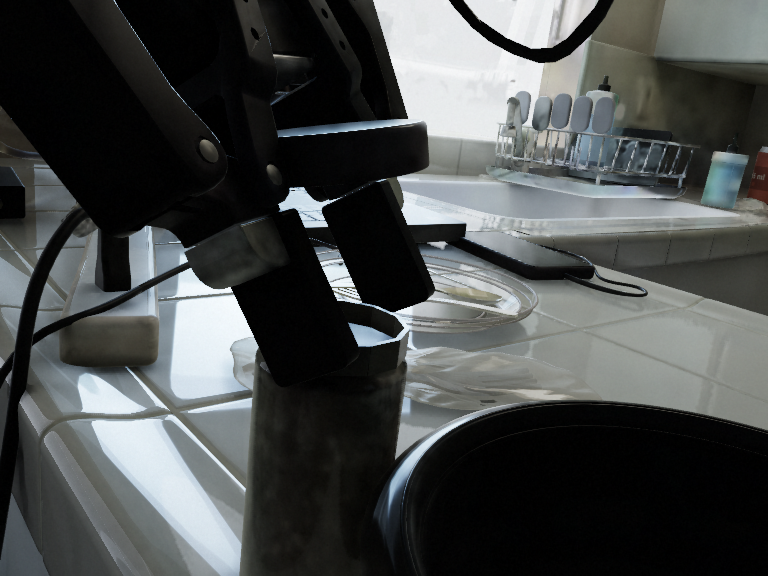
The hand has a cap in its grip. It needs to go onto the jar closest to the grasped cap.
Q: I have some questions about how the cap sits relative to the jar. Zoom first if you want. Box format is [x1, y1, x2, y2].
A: [190, 30, 570, 410]
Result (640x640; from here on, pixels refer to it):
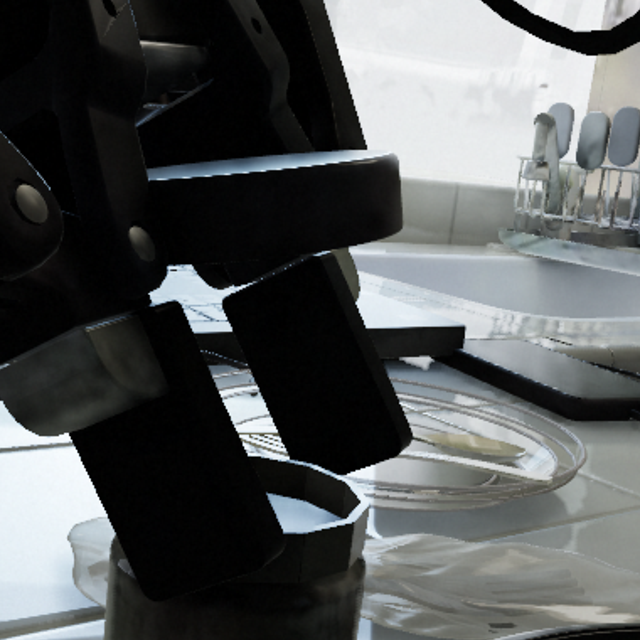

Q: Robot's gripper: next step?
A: Swing the cap's rear end 12 degrees to the right, pivoting on its leading end. Move the cap 3.0 mm to the right. Then push it straight on.
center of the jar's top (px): (247, 488)
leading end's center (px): (252, 241)
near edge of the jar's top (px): (244, 531)
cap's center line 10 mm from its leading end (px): (245, 172)
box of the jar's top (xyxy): [123, 451, 368, 533]
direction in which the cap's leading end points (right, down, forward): [0.09, 0.95, 0.28]
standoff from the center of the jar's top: 38.2 mm
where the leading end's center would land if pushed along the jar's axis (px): (228, 485)
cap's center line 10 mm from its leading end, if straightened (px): (259, 172)
